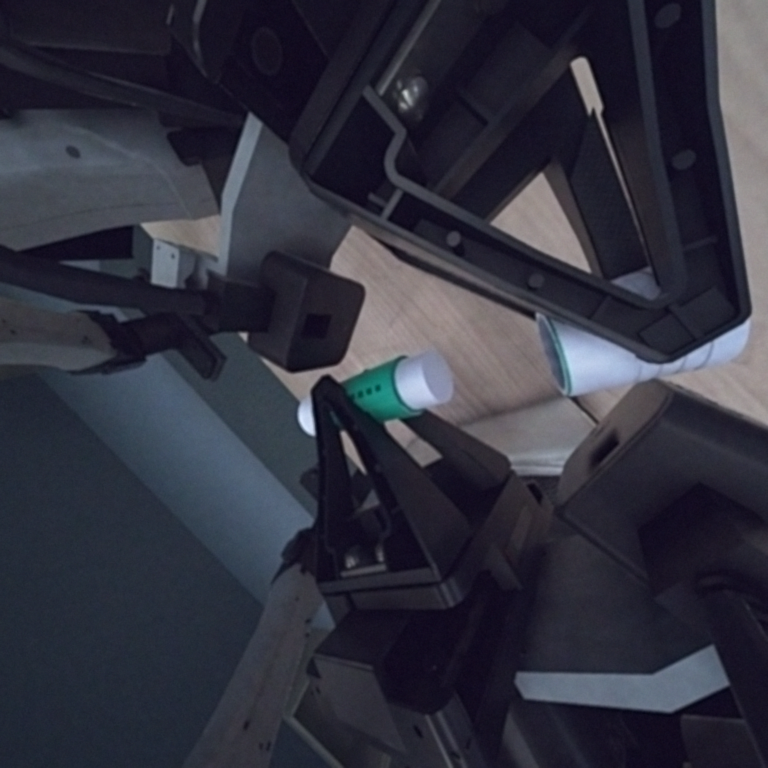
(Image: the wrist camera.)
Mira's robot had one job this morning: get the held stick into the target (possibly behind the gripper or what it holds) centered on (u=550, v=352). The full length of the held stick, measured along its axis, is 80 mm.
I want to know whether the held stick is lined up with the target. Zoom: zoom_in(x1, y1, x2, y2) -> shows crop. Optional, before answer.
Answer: zoom_in(240, 150, 620, 530)
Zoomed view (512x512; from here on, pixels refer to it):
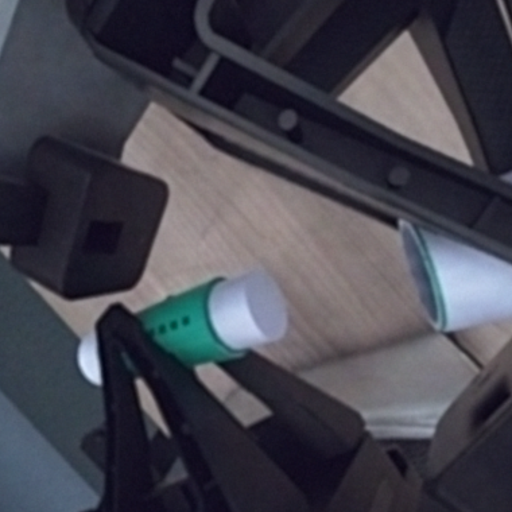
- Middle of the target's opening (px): [418, 272]
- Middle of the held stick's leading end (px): [267, 303]
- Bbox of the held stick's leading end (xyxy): [245, 268, 286, 339]
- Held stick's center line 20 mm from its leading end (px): [211, 322]
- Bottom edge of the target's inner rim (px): [435, 324]
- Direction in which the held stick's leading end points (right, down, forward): [0.72, -0.26, -0.65]
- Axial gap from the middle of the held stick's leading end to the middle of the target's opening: 33 mm
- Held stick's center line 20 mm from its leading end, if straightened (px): [202, 323]
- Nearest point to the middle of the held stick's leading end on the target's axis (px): [261, 317]
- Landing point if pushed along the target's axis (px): [408, 261]

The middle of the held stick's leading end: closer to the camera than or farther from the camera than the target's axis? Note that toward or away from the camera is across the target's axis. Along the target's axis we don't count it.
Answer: Farther

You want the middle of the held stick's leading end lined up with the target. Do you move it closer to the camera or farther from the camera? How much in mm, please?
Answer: 9 mm closer

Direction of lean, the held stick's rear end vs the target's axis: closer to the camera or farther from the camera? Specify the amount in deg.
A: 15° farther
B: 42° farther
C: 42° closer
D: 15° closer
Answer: A

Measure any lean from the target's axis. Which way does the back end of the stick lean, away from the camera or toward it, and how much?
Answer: Away from the camera, 15 degrees.
